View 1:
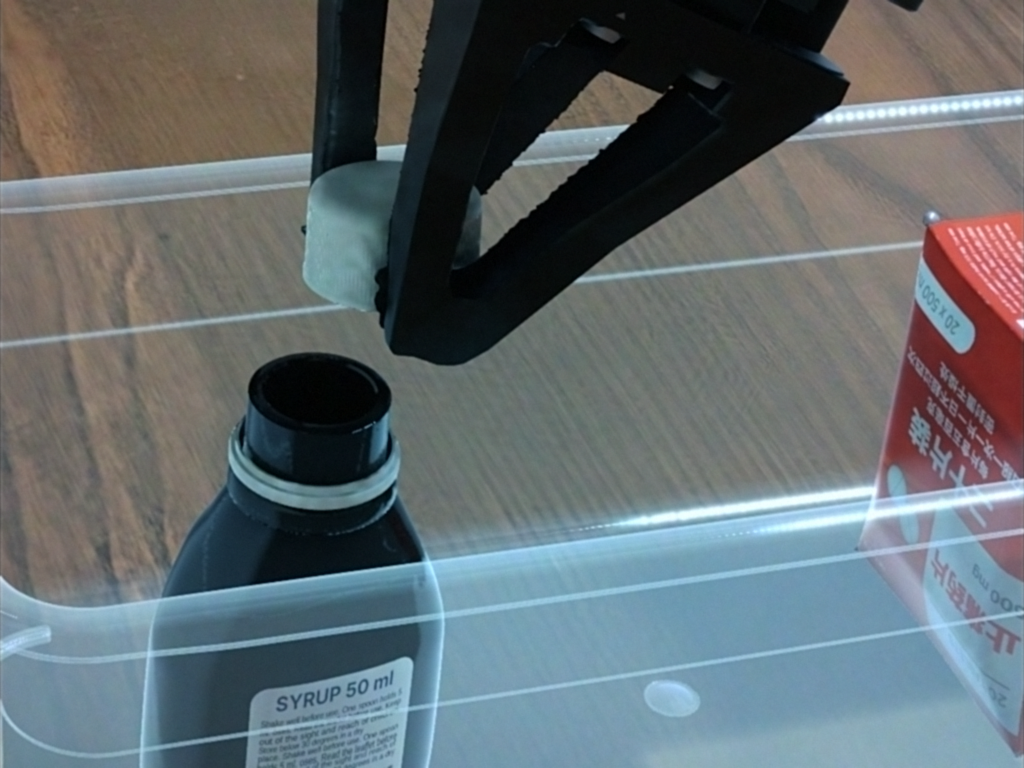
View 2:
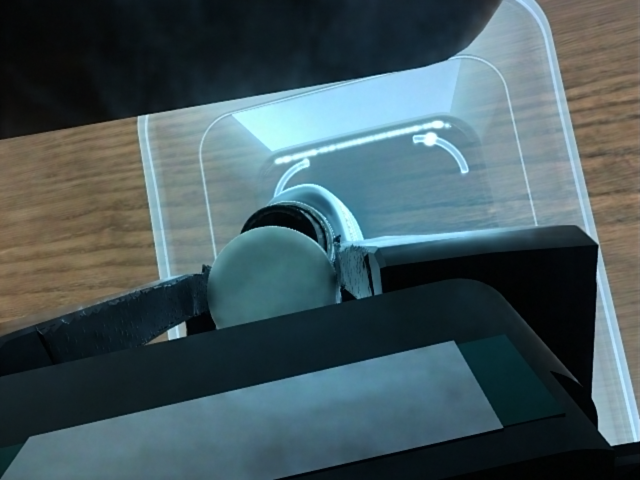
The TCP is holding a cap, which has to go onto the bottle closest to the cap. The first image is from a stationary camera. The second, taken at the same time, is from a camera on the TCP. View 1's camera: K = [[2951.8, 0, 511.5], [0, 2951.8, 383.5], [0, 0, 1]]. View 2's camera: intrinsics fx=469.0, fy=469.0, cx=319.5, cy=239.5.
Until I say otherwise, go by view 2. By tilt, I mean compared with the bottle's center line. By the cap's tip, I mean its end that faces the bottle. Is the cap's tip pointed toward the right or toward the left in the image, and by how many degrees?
Toward the left, 9°

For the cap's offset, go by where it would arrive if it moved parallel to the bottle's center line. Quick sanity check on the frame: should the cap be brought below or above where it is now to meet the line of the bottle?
Above

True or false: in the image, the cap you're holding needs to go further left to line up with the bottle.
True

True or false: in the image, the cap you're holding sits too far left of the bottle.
False

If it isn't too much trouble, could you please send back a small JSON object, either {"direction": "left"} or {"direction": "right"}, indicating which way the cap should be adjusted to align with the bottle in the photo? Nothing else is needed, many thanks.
{"direction": "left"}
